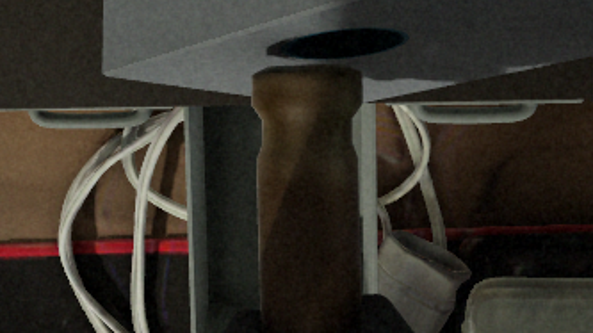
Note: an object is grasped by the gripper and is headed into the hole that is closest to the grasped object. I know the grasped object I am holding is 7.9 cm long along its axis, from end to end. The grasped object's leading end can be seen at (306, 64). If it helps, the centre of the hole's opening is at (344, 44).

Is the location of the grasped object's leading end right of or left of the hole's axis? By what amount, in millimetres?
Left, 5.3 mm
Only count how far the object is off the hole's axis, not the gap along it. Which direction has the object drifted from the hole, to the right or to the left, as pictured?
It has drifted to the left.
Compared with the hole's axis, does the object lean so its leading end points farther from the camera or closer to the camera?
Closer
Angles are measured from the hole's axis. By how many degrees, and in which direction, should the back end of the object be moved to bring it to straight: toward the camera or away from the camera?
11°, toward the camera
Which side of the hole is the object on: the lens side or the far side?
the lens side
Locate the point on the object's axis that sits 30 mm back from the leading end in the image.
(319, 303)
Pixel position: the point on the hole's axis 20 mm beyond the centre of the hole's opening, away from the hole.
(357, 197)
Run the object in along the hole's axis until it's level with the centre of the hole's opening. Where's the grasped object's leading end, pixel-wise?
(304, 43)
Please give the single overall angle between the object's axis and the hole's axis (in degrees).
11°
